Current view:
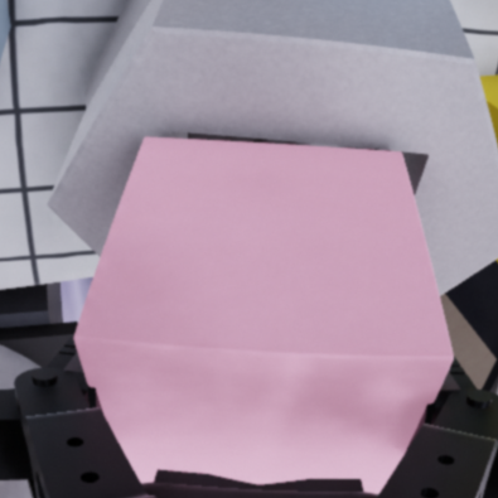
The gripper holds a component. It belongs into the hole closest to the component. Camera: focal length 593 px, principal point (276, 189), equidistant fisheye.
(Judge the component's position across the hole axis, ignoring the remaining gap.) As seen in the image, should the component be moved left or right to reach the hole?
Right

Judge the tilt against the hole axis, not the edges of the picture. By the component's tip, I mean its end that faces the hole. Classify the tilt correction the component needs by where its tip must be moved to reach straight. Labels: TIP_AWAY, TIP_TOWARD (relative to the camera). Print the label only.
TIP_TOWARD

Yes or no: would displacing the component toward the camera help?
No

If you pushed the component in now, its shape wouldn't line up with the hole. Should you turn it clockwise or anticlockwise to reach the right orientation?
Turn it clockwise.
